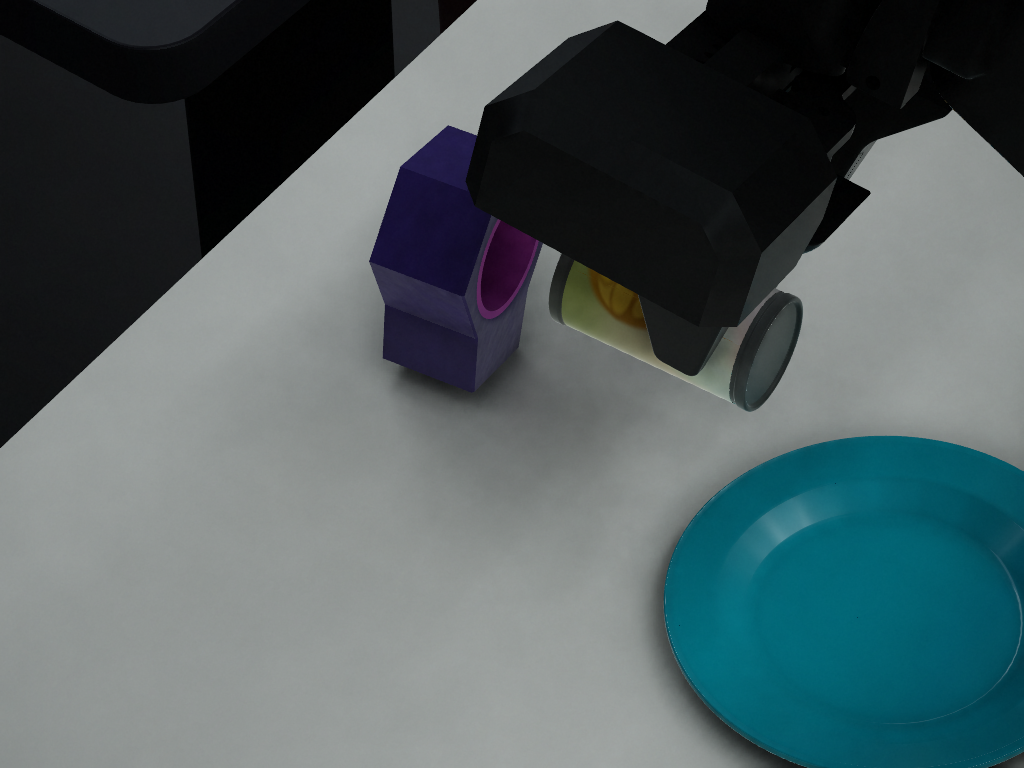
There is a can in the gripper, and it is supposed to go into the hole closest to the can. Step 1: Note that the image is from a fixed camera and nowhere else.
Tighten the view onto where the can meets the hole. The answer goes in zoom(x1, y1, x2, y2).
zoom(320, 40, 800, 520)
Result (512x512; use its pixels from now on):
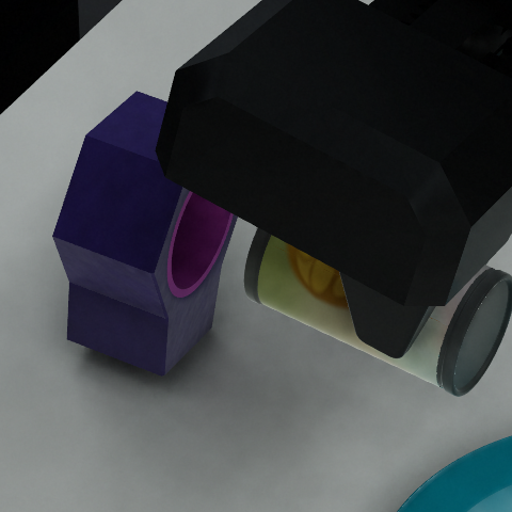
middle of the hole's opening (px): (203, 226)
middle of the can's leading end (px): (276, 240)
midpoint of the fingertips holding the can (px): (412, 308)
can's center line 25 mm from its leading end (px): (377, 284)
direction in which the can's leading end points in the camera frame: [-0.85, -0.39, 0.35]
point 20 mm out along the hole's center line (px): (283, 256)
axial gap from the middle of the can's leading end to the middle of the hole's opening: 22.9 mm
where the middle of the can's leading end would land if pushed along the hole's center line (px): (182, 205)
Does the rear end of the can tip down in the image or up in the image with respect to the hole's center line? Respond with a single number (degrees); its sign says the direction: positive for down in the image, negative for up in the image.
+3
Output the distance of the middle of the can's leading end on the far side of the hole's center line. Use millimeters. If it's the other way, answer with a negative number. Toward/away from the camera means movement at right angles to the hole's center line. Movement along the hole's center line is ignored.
-16.8
